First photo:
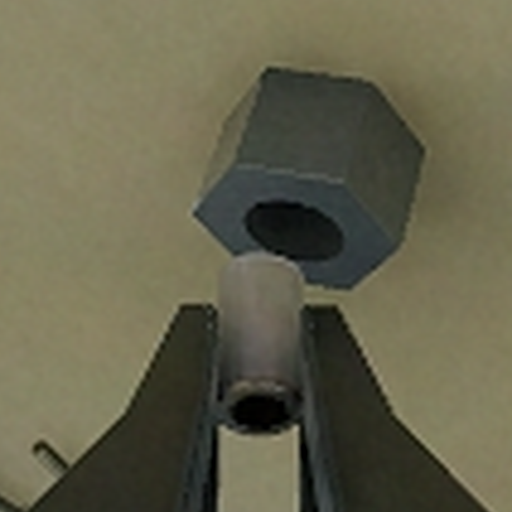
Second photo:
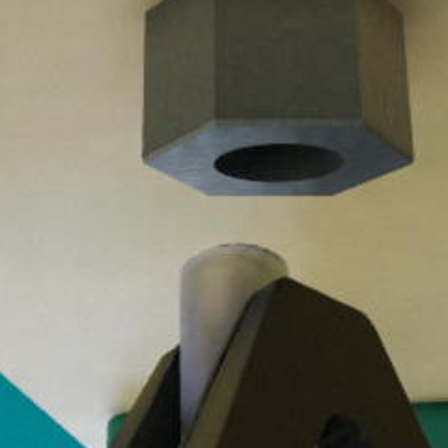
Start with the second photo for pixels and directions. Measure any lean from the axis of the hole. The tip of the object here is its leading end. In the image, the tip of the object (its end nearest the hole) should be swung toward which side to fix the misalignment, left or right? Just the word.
right

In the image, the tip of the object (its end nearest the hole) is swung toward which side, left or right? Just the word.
left

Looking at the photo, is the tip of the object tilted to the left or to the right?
To the left.

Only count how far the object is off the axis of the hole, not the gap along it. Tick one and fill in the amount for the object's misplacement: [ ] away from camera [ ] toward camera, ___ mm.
Toward camera, 2 mm

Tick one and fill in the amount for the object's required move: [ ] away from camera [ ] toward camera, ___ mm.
Away from camera, 2 mm

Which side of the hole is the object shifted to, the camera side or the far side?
The camera side, 2 mm.

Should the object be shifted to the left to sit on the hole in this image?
No

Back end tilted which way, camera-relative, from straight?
Toward the camera.
